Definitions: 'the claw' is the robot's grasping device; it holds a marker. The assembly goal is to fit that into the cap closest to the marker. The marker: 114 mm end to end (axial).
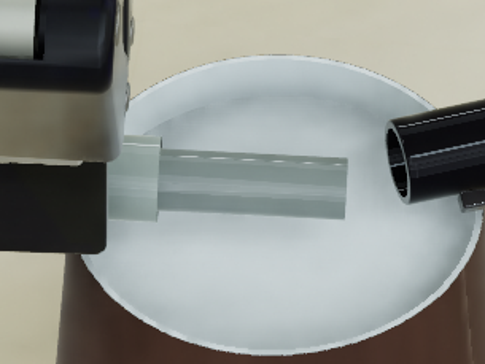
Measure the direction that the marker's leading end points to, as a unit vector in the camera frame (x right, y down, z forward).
[1.00, 0.05, -0.01]
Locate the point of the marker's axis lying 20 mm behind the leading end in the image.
(206,182)
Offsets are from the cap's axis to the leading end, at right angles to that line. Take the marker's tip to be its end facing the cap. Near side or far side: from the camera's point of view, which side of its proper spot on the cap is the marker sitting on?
Near side
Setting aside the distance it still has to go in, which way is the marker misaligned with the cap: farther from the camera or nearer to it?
Nearer
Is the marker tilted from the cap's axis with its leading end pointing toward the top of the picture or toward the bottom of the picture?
down
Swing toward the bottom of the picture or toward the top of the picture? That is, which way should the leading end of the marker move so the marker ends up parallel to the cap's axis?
up
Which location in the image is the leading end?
(346,189)
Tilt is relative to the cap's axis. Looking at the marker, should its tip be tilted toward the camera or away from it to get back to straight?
away
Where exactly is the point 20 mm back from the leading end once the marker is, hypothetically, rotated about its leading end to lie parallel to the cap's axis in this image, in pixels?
(211,218)
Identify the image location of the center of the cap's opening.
(397,162)
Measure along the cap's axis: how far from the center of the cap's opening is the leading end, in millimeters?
9.7 mm
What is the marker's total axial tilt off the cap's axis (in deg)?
18
